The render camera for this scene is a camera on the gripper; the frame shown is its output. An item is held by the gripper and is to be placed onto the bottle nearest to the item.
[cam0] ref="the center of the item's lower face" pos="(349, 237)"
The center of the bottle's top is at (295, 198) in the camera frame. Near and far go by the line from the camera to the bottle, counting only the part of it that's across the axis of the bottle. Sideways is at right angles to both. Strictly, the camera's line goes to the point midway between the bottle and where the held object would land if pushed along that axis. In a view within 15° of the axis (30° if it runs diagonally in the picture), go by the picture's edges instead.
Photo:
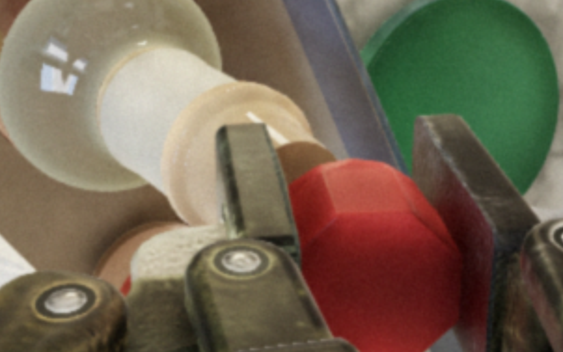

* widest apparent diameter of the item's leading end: 171 px
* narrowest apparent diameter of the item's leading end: 150 px
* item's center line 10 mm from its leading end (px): (364, 275)
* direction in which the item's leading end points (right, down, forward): [-0.11, -0.32, 0.94]
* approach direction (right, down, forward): [-0.42, -0.17, 0.89]
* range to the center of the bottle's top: 17.6 cm
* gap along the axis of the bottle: 16 mm
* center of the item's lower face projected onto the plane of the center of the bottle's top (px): (295, 201)
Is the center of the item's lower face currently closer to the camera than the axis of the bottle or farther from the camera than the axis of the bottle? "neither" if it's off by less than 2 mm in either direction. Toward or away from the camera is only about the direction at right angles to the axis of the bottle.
neither
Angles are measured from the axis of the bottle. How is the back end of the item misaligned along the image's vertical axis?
Tilted down
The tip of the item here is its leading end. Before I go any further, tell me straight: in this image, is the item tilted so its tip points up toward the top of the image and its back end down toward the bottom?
Yes
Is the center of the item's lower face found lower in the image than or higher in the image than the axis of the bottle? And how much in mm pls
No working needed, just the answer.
0 mm
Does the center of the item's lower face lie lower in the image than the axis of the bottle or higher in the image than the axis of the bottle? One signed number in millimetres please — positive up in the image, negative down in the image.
0
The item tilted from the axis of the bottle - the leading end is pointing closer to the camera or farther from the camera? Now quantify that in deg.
10° farther
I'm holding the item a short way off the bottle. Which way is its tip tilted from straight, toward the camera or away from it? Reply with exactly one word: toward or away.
away
